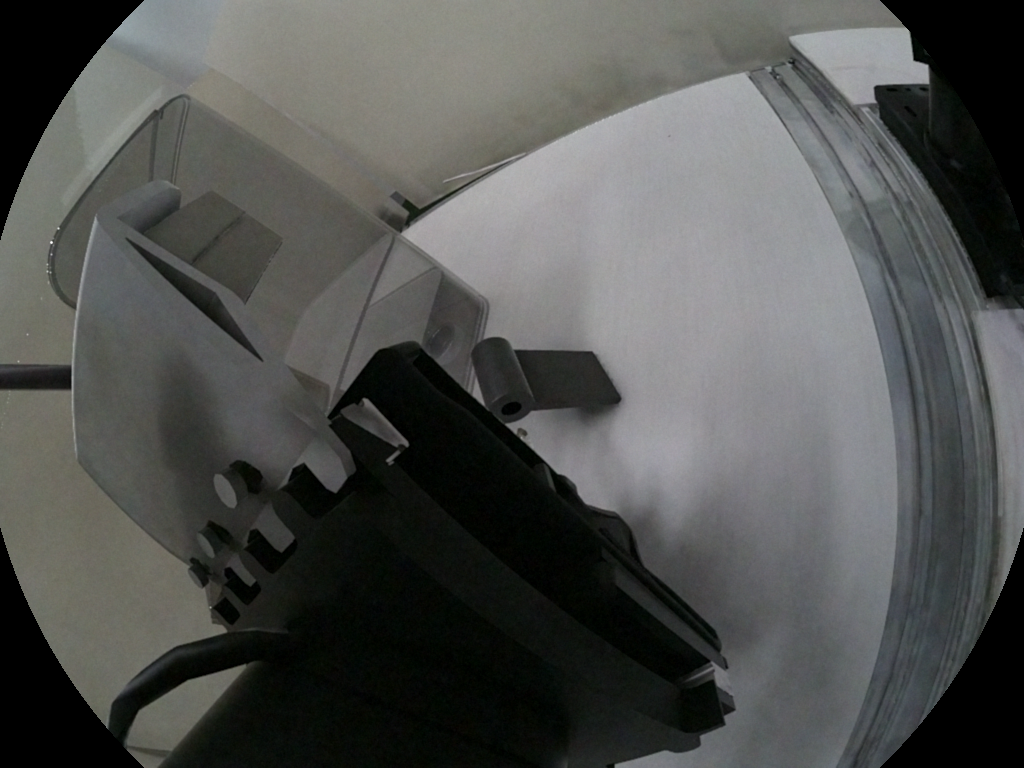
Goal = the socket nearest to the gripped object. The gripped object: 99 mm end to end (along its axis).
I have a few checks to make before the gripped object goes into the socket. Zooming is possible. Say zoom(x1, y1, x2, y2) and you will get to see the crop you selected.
zoom(470, 390, 570, 490)
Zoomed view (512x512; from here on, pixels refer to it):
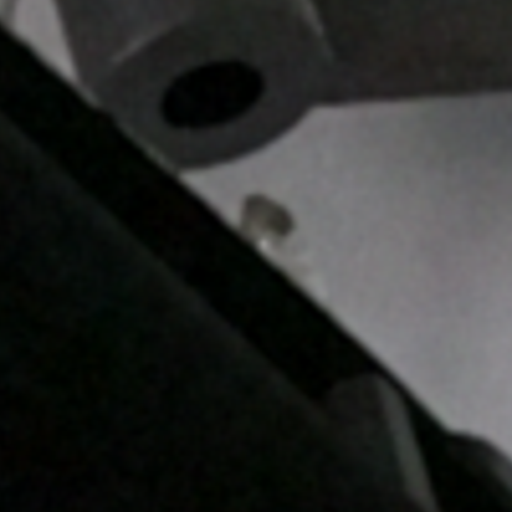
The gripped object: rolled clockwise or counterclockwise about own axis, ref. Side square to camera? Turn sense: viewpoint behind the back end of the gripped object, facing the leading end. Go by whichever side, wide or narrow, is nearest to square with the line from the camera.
Clockwise
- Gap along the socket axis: 8 mm
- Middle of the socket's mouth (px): x=212, y=95
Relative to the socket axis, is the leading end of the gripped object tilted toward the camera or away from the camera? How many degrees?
Away, 7°
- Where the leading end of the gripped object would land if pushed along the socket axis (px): x=230, y=137
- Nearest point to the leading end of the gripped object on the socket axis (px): x=234, y=159
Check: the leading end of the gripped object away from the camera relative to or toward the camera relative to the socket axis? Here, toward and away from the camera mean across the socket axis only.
Away
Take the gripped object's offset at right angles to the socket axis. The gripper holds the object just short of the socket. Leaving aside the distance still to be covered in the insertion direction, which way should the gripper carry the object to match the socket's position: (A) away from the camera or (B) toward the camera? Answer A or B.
B
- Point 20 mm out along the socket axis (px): x=270, y=258
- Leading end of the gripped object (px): x=253, y=199
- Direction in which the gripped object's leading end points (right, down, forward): [-0.26, -0.62, 0.74]
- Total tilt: 7°
